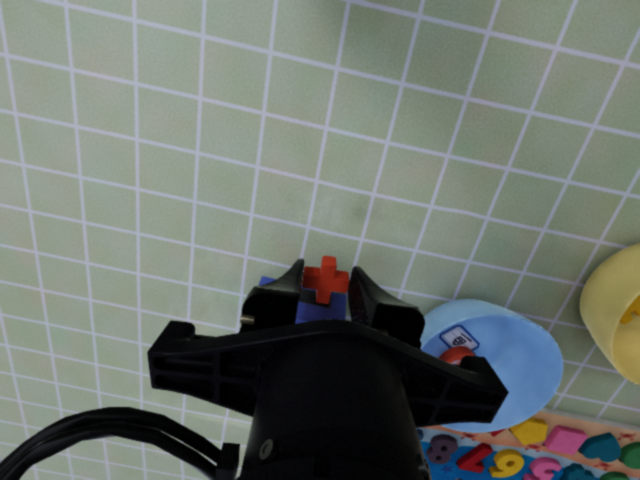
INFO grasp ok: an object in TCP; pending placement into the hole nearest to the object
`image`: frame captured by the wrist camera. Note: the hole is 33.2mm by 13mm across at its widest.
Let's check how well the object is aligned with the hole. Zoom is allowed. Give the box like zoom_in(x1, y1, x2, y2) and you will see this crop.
zoom_in(280, 240, 390, 350)
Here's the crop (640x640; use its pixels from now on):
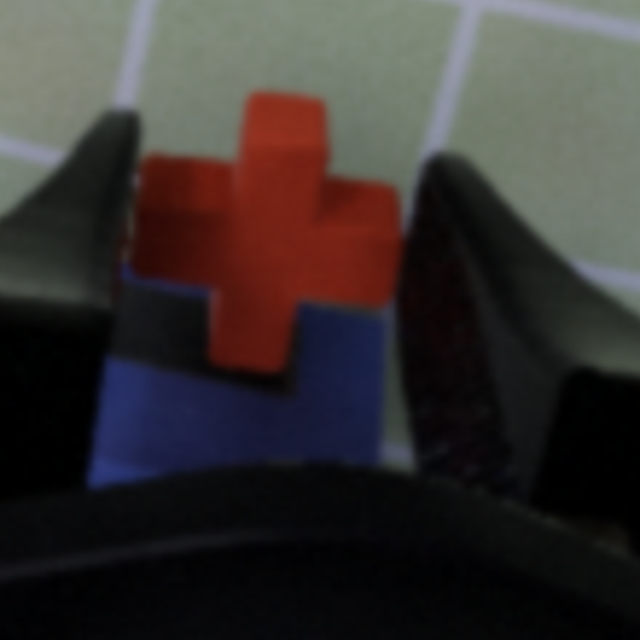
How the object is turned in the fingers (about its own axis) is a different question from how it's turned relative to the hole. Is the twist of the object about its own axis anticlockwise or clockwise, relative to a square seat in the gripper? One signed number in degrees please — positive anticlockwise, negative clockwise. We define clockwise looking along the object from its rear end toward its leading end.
-1
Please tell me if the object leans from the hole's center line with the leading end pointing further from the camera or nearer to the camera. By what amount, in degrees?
nearer, 9°
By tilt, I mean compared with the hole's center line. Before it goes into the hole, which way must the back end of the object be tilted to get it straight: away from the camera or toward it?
The back end must be tilted 9° toward the camera.
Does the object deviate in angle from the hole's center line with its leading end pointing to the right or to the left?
right
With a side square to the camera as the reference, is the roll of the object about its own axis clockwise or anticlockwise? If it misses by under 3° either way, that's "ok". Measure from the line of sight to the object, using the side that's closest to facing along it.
anticlockwise
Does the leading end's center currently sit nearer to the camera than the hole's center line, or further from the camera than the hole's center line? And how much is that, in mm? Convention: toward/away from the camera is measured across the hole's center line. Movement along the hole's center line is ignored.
nearer, 5.9 mm
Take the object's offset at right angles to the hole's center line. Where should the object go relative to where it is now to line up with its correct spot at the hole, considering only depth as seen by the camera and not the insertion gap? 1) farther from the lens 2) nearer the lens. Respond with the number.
1
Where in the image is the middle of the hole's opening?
(165, 328)
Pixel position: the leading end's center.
(245, 341)
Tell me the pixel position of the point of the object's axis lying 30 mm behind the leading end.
(285, 139)
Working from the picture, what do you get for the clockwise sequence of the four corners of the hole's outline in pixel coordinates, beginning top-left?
(52, 266), (292, 321), (284, 394), (32, 337)
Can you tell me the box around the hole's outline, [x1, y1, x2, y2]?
[32, 266, 292, 394]
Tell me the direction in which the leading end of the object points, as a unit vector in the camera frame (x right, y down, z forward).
[-0.15, 0.89, 0.44]
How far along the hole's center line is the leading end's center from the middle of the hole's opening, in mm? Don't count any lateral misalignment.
8.2 mm
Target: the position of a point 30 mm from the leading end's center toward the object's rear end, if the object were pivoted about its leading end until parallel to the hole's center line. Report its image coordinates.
(300, 167)
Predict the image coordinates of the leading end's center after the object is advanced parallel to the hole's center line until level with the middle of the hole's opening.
(232, 384)
